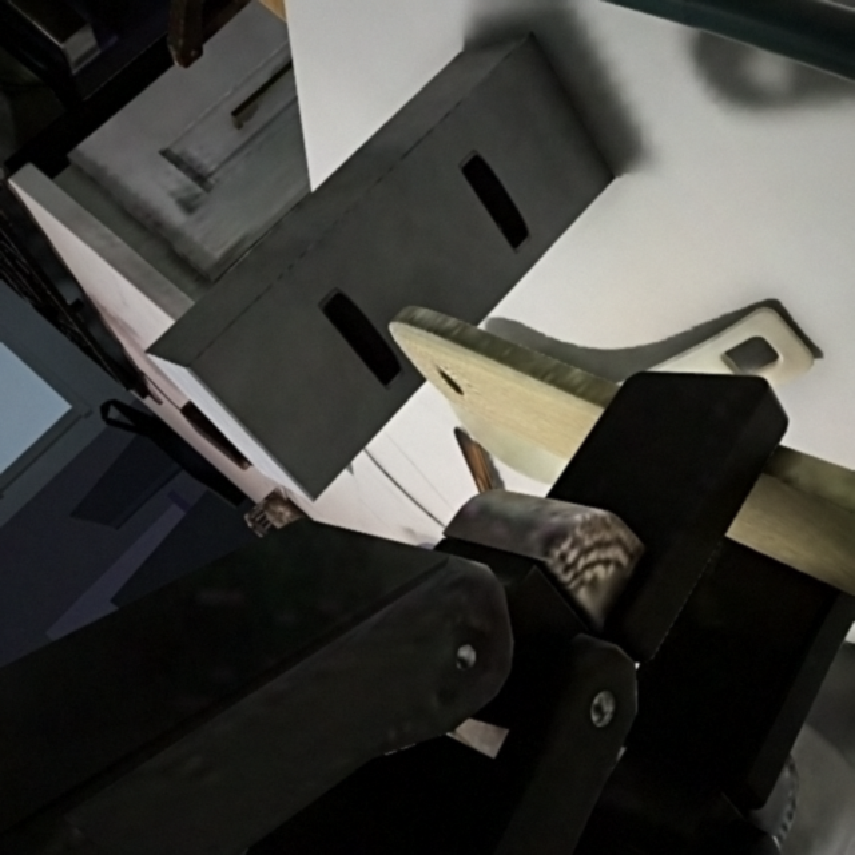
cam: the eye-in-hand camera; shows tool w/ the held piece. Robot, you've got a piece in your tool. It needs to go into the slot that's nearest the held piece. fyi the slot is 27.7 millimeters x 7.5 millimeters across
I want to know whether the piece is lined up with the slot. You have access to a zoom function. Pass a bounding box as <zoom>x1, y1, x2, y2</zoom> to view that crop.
<zoom>260, 60, 710, 510</zoom>
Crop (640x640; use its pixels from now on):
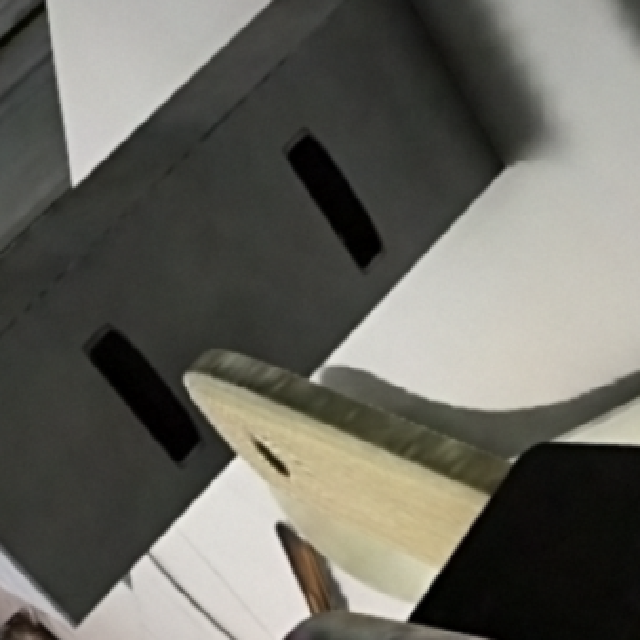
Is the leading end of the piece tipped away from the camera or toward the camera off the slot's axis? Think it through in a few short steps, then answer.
Leading end at [220, 408]
50 mm back along its center line: [391, 476]
If it were straight, that would be at [420, 447]
The difference has a component of 20.3 px toward the camera
At about 6.13 px/mm, that's 20.3 / 6.13 = 3.3 mm
Its rear end leans asin(3.3 / 50) = 4° that way, so its leading end points away from the camera
Answer: away
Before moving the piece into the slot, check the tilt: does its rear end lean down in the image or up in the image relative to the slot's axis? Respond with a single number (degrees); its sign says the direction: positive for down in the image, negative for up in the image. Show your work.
Leading end at [220, 408]
50 mm back along its center line: [391, 476]
If it were straight, that would be at [420, 447]
The difference has a component of 34.1 px down in the image
At about 7.88 px/mm, that's 34.1 / 7.88 = 4.3 mm
Its rear end leans asin(4.3 / 50) = 5° that way, so its leading end points up in the image
Answer: 5
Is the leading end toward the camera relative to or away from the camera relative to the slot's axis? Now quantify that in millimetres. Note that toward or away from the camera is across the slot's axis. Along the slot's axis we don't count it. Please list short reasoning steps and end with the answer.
Leading end at [220, 408], slot at [148, 395]
Gap along the axis ≈ 29.6 mm
Pushed straight in, it lands at [135, 391]
Its miss has a component of 13.2 px toward the camera
Scale that way ≈ 4.99 px/mm
Offset = 13.2 / 4.99 = 2.6 mm
Answer: toward, 2.6 mm
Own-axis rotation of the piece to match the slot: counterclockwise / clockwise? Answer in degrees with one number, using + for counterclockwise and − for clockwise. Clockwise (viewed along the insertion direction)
0
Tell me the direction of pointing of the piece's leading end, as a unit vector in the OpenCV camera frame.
[-0.44, -0.25, 0.86]
